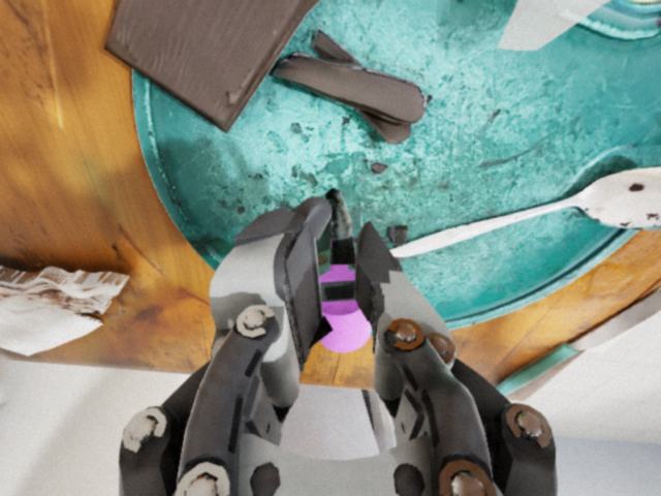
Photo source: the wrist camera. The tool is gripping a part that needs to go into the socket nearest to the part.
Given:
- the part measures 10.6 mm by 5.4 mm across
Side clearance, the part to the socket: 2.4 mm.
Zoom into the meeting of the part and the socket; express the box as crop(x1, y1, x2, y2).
crop(250, 160, 490, 400)
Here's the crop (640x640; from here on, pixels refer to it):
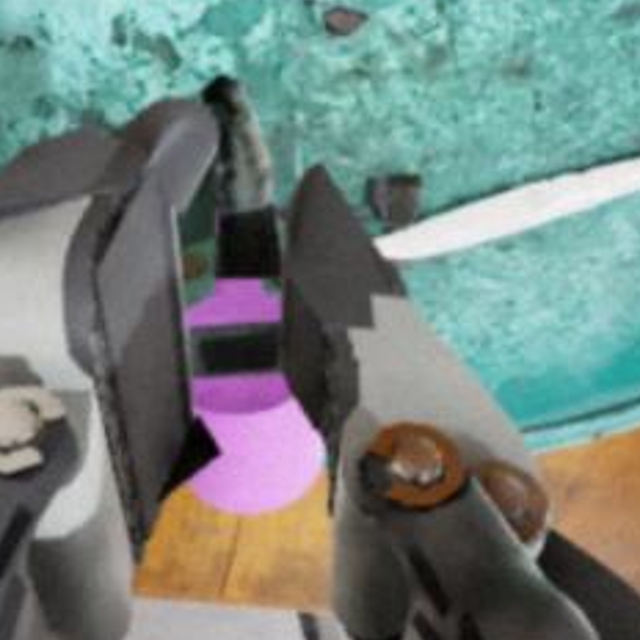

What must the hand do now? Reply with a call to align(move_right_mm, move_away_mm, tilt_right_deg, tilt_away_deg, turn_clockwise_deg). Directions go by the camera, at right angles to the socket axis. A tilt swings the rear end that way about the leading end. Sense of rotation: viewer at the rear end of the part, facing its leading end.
align(-2.6, 7.9, 1, 12, -1)

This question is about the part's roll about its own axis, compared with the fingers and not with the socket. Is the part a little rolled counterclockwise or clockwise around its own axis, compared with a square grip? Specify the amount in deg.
counterclockwise, 1°

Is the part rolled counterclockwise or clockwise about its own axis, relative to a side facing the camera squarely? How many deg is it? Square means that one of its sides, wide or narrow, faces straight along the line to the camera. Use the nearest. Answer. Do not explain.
clockwise, 4°
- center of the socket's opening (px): x=240, y=349
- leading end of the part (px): x=248, y=268
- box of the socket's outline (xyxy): [197, 325, 283, 372]
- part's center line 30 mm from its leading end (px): x=232, y=137
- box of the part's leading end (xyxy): [214, 252, 282, 284]
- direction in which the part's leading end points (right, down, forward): [0.10, 0.59, 0.80]
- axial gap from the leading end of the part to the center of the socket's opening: 27 mm
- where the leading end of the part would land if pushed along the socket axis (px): x=257, y=381
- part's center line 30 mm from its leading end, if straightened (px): x=234, y=104
